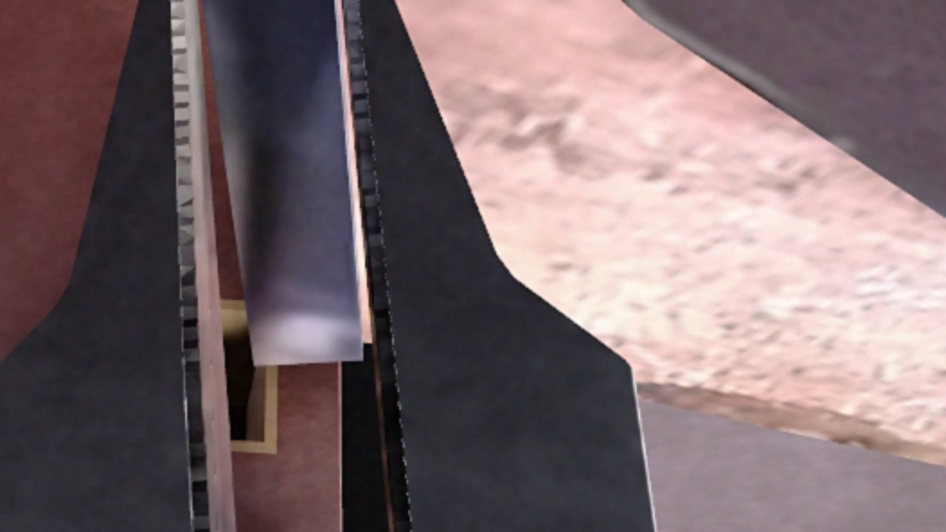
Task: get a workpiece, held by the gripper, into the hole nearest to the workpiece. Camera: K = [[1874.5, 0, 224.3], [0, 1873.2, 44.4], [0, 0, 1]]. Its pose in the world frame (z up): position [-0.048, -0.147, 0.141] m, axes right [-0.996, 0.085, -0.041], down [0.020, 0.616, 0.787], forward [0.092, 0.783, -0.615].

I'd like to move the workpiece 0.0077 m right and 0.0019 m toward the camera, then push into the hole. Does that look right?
No. That move goes the wrong way. Swing the workpiece's rear end 12° right and 8° toward the camera, pivoting on its leading end. Shift the workpiece 0.0077 m left and 0.0019 m toward the camera. Then push it straight in.
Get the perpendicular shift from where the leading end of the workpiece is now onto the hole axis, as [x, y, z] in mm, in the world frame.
[7.8, -1.4, 0.8]
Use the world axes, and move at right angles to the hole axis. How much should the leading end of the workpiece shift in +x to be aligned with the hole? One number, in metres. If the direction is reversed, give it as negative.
0.0078
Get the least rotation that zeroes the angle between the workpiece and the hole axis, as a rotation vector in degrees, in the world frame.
[-10, 2, -11]
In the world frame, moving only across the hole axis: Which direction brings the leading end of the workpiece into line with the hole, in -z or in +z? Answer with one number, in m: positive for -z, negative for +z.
-0.0008
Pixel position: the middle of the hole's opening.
(193, 370)
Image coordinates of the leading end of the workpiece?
(308, 320)
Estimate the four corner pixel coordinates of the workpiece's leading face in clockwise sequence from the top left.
(255, 282), (359, 277), (363, 361), (254, 366)
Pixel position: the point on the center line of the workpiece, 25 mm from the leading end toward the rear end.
(281, 76)
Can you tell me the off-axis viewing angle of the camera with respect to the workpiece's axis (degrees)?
40°
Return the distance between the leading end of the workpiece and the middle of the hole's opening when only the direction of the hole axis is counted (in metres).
0.0077 m
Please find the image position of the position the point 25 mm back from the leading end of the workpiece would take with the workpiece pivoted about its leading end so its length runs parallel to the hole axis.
(355, 128)
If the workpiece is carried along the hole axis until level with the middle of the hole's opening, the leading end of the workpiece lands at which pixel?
(295, 369)
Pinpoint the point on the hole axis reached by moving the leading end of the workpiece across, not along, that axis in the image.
(201, 321)
